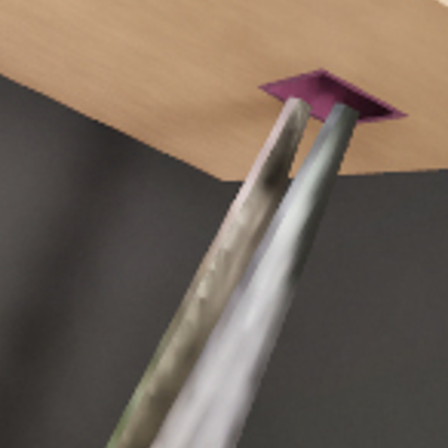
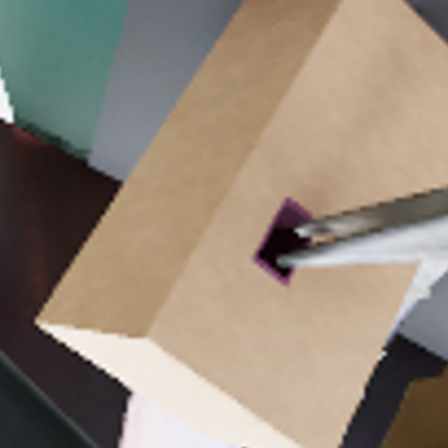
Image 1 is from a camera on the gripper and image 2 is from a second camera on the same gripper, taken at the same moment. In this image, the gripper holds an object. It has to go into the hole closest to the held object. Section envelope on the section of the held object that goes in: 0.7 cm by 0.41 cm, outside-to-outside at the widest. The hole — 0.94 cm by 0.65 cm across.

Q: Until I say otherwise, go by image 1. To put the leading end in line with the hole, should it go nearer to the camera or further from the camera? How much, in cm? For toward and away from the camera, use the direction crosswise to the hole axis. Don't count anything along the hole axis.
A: Further, 0.05 cm

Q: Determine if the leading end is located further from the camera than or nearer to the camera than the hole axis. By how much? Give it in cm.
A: Nearer, 0.05 cm

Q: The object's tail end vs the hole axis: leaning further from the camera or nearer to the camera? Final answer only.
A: Further

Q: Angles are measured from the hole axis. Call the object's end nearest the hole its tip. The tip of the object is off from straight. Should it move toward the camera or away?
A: away

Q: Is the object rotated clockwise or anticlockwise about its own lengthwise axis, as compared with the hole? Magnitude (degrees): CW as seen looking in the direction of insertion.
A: Clockwise, 11.0°
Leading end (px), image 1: (323, 104)
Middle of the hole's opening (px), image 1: (328, 101)
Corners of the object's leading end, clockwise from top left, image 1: (288, 95), (344, 103), (361, 113), (305, 104)
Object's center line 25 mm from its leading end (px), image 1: (186, 411)
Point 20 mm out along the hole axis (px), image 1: (230, 350)
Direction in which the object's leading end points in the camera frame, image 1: [0.41, -0.91, 0.02]
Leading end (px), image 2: (289, 244)
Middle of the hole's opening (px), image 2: (286, 240)
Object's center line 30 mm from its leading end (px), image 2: (431, 224)
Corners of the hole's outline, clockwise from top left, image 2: (286, 201), (315, 225), (286, 279), (256, 256)
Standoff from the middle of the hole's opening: 0.05 cm
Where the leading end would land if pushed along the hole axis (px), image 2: (287, 244)
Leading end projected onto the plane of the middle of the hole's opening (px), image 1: (326, 98)
